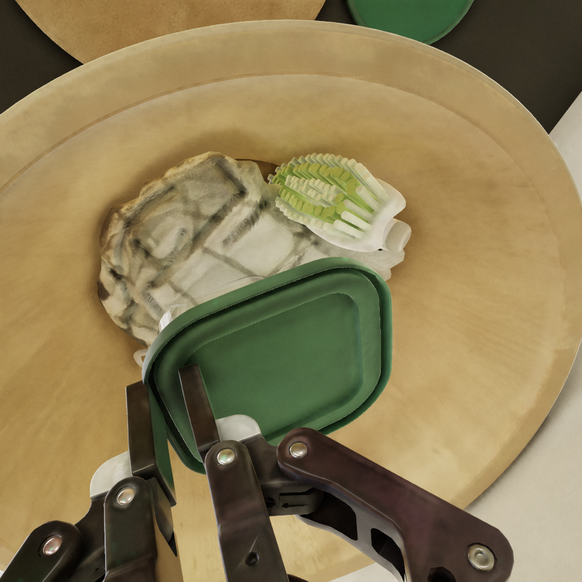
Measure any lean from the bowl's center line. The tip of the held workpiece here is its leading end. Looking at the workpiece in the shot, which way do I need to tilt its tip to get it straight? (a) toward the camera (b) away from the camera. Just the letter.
b
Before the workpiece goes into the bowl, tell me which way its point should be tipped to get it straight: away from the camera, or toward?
Away
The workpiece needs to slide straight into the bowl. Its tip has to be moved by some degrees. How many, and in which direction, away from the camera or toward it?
9 degrees, away from the camera.
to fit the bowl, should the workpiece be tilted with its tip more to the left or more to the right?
right
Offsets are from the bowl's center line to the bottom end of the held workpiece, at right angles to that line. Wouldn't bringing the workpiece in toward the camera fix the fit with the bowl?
No
